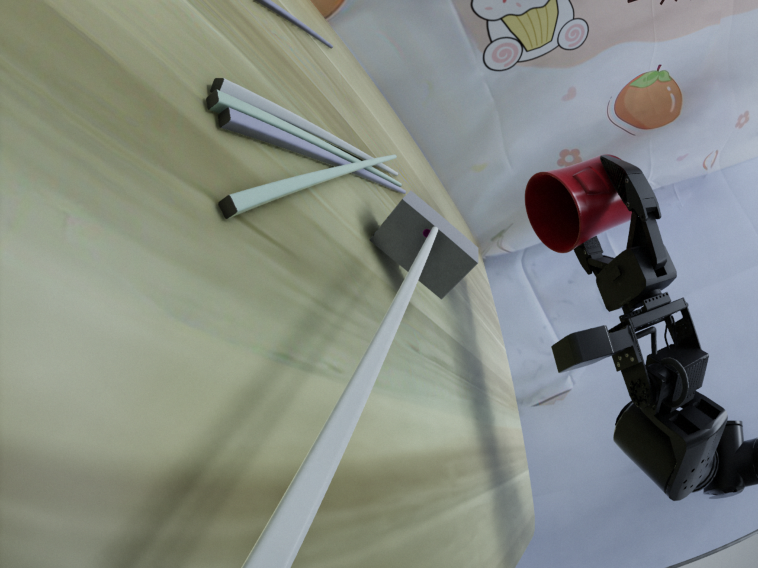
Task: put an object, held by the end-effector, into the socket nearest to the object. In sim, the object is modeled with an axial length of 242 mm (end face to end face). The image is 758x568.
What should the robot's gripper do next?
Move the object 3.7 mm left and 6.7 mm away from the camera. Then push it straight in.
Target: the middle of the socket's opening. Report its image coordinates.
[427, 233]
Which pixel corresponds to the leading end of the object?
[435, 229]
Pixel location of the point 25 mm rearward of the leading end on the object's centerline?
[429, 240]
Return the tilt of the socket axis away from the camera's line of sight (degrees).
18
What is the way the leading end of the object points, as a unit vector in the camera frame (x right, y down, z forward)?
[0.27, -0.41, 0.87]
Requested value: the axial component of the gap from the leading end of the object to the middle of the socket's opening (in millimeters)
6.1
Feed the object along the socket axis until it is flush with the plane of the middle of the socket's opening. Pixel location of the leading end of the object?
[436, 226]
